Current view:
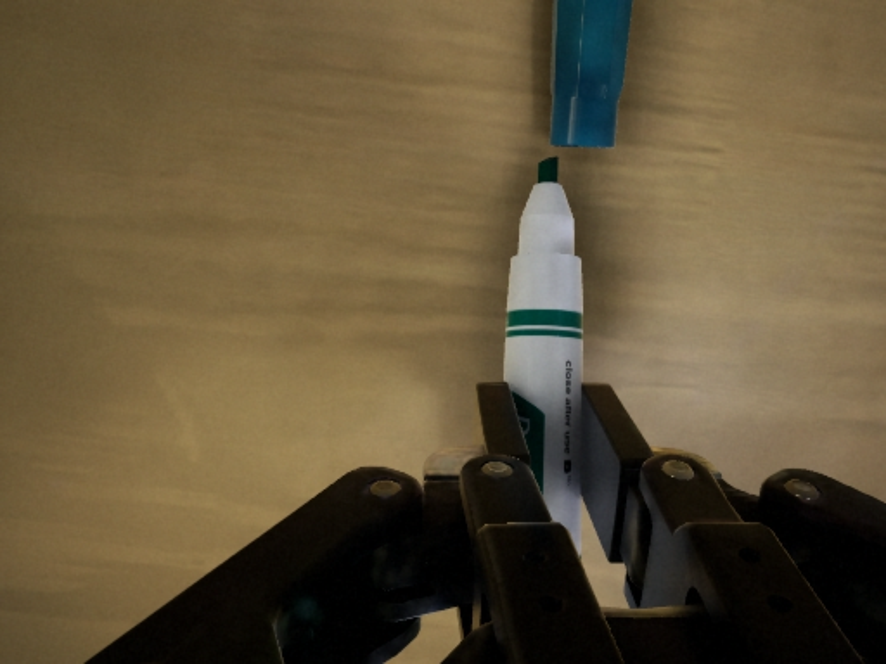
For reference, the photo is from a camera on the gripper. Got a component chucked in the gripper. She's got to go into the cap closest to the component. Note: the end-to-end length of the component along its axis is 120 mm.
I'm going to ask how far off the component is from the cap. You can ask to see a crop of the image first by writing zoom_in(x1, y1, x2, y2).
zoom_in(420, 80, 650, 310)
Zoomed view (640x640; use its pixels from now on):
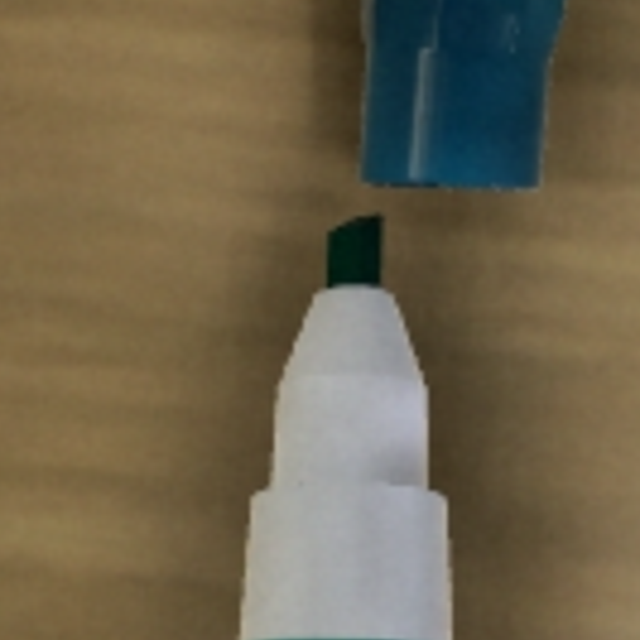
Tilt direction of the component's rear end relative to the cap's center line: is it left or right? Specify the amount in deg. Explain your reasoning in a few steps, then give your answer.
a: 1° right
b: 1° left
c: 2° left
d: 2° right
Leading end at (360, 210)
30 mm back along its center line: (351, 569)
If it were straight, that would be at (337, 569)
The difference has a component of 15.6 px right
At about 12.08 px/mm, that's 15.6 / 12.08 = 1.3 mm
Its rear end leans asin(1.3 / 30) = 2° that way, so its leading end points left
Answer: d
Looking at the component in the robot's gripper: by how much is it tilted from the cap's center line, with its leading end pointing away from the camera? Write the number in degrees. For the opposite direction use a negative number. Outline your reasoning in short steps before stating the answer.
If it were straight, the component would be seen about 90° from end-on
It's seen about 71° from end-on
Its rear end leans 90 - 71 = 19° toward the camera, so its leading end points away from the camera
Answer: 19
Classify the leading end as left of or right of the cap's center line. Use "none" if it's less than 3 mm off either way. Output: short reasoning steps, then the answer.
Leading end at (360, 210), cap at (448, 186)
Gap along the axis ≈ 2.1 mm
Pushed straight in, it lands at (362, 184)
Its miss has a component of 86.4 px left
Scale that way ≈ 12.37 px/mm
Offset = 86.4 / 12.37 = 7.0 mm
Answer: left
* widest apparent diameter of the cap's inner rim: 162 px
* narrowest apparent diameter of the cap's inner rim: 4 px
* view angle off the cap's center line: 89°
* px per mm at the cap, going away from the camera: 0.3
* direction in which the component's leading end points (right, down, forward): [0.04, -0.99, 0.10]
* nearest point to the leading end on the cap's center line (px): (446, 213)
